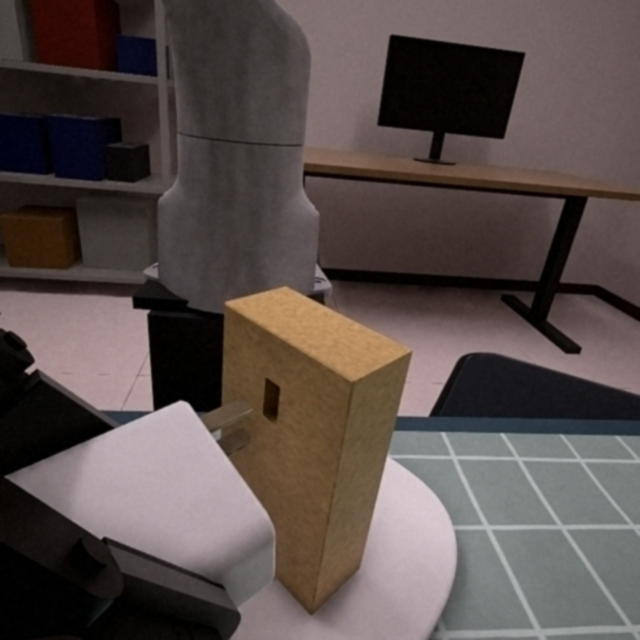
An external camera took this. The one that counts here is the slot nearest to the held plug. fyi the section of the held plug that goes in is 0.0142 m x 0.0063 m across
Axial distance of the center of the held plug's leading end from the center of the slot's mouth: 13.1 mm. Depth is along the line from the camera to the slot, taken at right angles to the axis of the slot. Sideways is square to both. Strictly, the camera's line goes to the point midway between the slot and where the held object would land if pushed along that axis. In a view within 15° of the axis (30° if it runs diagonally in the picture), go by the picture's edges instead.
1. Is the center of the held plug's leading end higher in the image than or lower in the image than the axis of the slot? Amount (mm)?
lower, 2.1 mm

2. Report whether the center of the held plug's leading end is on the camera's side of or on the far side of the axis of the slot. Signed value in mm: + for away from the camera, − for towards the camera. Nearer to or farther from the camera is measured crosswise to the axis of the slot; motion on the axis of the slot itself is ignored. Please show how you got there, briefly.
Leading end at (248, 420), slot at (271, 401)
Gap along the axis ≈ 13.1 mm
Pushed straight in, it lands at (282, 403)
Its miss has a component of 9.5 px towards the camera
Scale that way ≈ 1.81 px/mm
Offset = 9.5 / 1.81 = 5.2 mm
Final answer: -5.2

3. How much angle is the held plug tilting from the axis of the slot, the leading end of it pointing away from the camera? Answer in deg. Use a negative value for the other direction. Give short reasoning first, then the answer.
If it were straight, the held plug would be seen about 60° from end-on
It's seen about 71° from end-on
Its back end leans 71 - 60 = 11° away from the camera, so its leading end points towards the camera
Final answer: -11

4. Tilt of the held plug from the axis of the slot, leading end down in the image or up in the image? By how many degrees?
0°

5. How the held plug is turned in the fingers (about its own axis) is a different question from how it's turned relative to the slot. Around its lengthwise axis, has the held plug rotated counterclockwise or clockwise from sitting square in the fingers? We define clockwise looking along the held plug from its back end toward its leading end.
clockwise

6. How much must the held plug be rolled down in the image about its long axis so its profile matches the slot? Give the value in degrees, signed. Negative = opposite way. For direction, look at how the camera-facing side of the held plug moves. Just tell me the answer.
-5

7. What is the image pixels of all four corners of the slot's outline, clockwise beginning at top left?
(265, 376), (280, 387), (276, 425), (262, 414)

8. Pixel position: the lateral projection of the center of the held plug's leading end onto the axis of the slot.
(237, 417)
